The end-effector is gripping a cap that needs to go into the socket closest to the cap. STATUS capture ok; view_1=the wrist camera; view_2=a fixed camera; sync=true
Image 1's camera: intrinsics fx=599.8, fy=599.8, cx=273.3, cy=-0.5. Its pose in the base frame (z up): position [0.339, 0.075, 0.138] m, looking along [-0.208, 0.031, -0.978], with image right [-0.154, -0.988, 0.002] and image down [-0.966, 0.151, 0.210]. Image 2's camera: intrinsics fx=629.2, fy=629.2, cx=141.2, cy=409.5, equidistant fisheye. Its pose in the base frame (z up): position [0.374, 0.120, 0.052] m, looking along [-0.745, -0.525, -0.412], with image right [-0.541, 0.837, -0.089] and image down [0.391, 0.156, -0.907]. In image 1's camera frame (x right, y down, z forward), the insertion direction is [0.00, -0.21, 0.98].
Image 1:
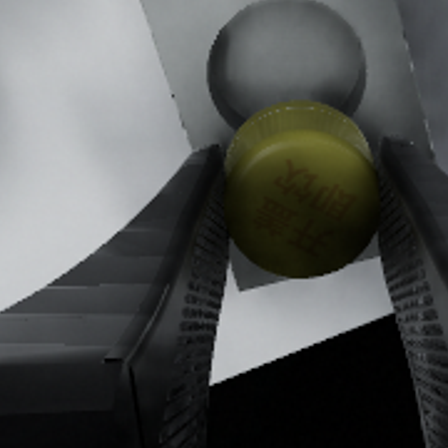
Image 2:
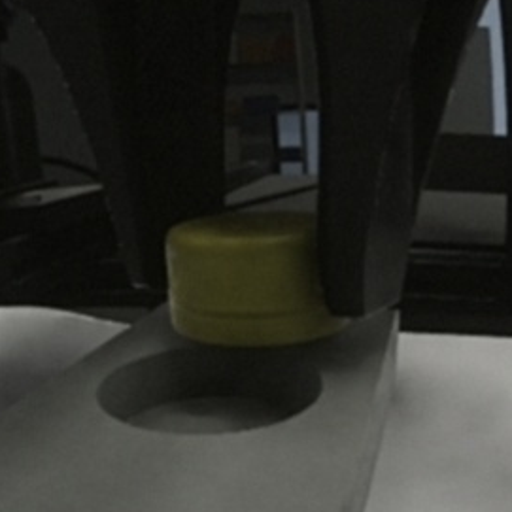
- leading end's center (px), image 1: (298, 169)
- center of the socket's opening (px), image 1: (287, 74)
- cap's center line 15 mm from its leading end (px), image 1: (302, 205)
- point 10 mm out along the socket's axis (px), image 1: (288, 91)
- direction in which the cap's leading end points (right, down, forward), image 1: [-0.01, -0.18, 0.98]
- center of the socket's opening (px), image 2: (209, 382)
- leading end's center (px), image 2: (261, 315)
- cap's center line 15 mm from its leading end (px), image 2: (256, 230)
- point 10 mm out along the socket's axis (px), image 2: (205, 319)
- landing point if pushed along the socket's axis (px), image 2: (262, 344)
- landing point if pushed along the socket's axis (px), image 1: (297, 157)
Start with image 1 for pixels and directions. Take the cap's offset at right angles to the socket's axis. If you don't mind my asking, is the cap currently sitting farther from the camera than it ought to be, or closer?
farther
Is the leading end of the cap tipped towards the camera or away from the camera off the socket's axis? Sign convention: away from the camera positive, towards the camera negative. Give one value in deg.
1.6
